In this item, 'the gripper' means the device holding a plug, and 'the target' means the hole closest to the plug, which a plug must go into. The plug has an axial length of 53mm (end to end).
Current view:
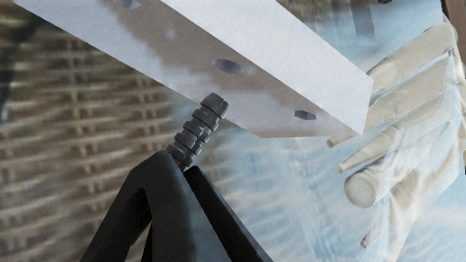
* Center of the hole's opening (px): (227, 66)
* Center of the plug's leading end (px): (220, 98)
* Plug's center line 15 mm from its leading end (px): (192, 136)
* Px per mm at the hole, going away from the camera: 1.2
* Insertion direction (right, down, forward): [0.25, -0.93, 0.27]
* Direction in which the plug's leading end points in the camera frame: [0.58, -0.80, 0.14]
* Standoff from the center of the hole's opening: 9.9 mm
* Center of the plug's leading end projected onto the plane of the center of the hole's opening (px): (228, 70)

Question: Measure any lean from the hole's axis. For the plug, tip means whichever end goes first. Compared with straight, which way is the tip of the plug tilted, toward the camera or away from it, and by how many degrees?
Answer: Toward the camera, 8°

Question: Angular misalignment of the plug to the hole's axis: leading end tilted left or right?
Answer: Right

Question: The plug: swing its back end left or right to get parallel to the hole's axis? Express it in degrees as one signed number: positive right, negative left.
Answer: 20

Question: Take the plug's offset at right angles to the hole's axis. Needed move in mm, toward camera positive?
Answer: 2.9 mm
